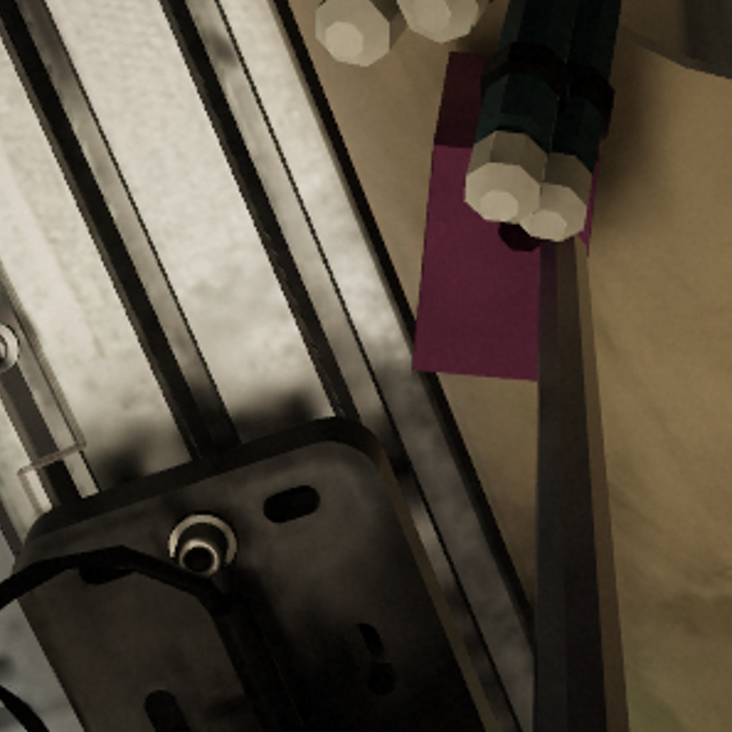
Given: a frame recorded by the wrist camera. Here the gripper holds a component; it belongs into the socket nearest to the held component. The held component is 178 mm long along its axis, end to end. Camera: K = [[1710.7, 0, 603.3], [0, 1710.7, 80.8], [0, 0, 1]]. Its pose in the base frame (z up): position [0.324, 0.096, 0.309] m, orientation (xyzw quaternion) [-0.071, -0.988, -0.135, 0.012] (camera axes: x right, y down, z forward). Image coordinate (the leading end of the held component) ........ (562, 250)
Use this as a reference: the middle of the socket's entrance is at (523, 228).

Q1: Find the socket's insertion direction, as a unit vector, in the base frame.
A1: [0.00, 0.00, -1.00]
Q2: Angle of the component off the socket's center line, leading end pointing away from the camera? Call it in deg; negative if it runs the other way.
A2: 5.7
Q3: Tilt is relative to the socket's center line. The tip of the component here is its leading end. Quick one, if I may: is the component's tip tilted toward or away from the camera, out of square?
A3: Away
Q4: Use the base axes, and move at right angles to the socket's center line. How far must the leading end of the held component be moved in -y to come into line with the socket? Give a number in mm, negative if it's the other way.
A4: -1.8
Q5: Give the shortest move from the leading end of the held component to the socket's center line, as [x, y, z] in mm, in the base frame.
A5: [6.0, 1.8, 0.0]
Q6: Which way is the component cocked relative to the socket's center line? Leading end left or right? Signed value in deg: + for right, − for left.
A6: 0.4
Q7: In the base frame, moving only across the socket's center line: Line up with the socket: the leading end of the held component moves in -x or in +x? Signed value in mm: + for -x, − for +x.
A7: -6.0
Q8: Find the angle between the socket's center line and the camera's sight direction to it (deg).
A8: 20.3
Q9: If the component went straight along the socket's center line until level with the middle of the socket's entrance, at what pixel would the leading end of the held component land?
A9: (560, 211)
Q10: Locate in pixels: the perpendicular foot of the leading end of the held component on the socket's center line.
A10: (523, 268)
